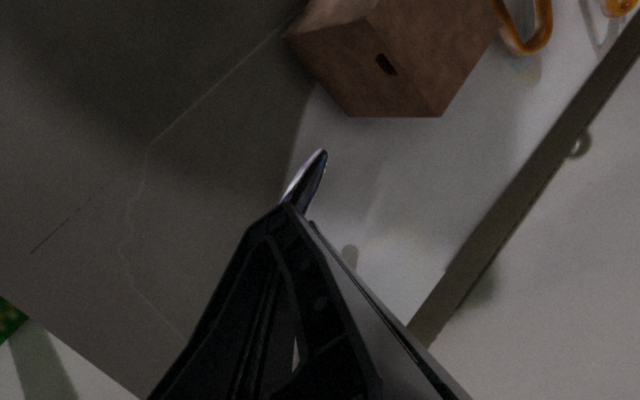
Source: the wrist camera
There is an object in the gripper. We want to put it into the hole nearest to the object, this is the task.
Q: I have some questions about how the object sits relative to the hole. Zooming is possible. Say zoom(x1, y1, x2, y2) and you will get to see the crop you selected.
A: zoom(230, 0, 460, 230)
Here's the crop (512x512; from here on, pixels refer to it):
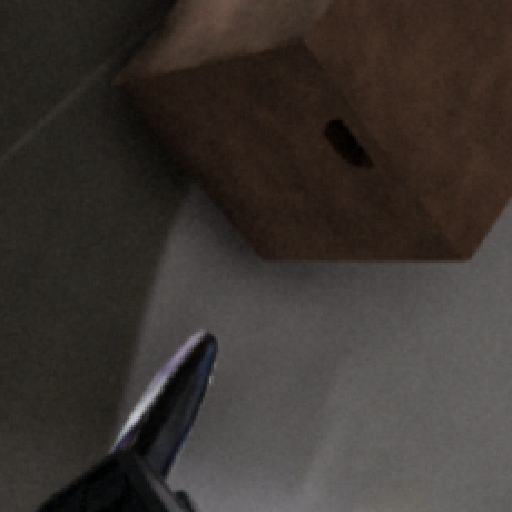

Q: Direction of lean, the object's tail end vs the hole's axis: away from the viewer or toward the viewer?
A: Toward

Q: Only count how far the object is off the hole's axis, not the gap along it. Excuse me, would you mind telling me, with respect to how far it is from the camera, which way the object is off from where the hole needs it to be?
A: Too near the camera

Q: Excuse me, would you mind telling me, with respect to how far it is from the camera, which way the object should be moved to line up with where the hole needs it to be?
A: Farther from the camera

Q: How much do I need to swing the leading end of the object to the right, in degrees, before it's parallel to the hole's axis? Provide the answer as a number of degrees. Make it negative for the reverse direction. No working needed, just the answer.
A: 7.1

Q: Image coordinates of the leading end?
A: (203, 335)

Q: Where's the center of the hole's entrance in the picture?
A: (345, 145)

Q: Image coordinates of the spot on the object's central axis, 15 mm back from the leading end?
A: (151, 434)

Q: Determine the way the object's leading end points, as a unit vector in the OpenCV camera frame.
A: [0.41, -0.80, 0.43]

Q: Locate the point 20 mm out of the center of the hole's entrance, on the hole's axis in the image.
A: (262, 259)

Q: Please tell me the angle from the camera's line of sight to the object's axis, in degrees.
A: 59.6 degrees

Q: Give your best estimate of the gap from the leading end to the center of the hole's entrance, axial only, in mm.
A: 33.6 mm
